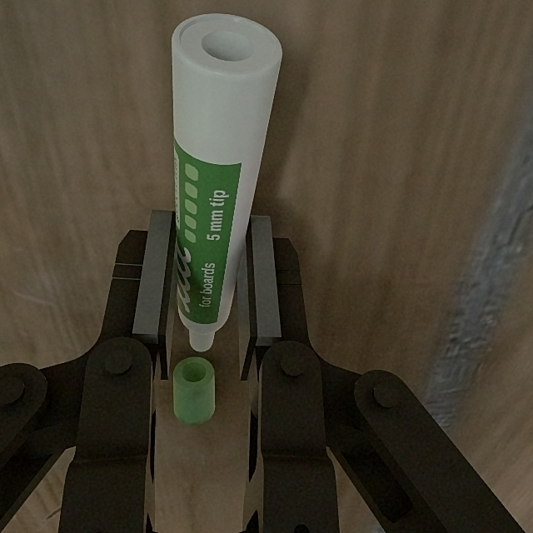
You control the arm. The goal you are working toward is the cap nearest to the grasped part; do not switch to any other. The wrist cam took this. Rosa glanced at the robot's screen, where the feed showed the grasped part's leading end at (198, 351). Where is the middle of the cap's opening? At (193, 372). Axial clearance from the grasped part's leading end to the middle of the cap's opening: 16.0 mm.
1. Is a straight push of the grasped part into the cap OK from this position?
No. Tilt the grasped part's back end 2 degrees left and 16 degrees away from the camera, pivoting on its leading end. Move the grasped part 2 mm left and 3 mm away from the camera. Then push it straight in.
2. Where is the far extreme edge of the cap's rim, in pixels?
(193, 362)
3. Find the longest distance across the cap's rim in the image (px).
25
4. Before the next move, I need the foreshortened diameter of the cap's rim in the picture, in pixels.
19
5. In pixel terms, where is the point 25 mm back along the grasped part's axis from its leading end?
(200, 317)
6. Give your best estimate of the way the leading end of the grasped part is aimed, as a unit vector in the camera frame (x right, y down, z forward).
[-0.15, 0.57, 0.81]
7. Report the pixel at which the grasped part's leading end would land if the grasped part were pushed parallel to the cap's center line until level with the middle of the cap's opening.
(198, 379)
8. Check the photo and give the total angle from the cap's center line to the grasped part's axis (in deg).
17
